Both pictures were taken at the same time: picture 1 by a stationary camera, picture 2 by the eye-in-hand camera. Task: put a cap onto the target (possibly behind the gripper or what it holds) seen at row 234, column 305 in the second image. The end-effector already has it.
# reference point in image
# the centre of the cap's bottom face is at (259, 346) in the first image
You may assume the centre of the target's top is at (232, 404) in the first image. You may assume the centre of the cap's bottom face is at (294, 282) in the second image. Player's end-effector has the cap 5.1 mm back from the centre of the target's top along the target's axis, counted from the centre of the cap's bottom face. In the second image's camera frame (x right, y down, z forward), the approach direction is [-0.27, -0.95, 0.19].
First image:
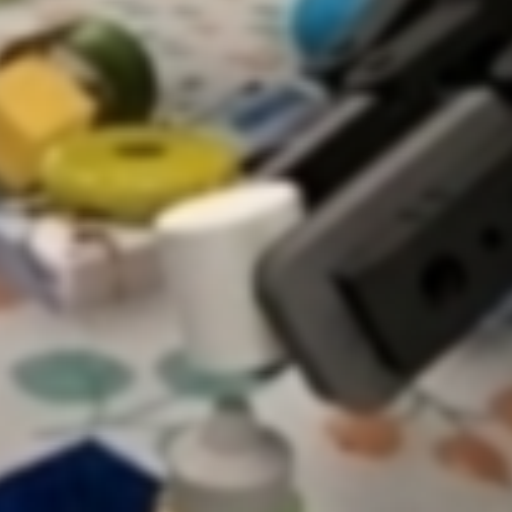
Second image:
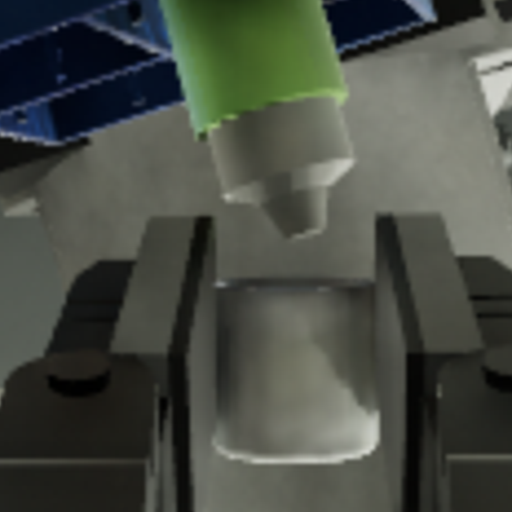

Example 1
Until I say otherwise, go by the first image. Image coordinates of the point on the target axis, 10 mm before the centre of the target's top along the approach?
(233, 327)
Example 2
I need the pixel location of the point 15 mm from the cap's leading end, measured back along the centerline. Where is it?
(231, 228)
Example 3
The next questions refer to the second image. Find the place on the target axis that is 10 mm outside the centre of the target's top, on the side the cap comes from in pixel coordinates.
(329, 321)
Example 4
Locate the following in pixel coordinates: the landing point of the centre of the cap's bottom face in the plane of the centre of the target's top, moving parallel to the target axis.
(281, 236)
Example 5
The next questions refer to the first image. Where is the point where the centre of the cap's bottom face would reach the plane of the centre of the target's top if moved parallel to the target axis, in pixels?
(259, 384)
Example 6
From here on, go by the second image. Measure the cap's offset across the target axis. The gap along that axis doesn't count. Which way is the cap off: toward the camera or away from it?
Toward the camera, 5 mm.
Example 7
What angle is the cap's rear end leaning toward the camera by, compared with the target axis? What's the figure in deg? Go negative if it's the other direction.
-8
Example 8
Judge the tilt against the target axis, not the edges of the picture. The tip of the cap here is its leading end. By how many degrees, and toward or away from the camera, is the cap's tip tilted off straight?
8 degrees, toward the camera.
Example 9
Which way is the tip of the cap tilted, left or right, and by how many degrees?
Right, 15 degrees
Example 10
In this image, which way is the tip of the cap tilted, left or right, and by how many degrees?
Right, 15 degrees
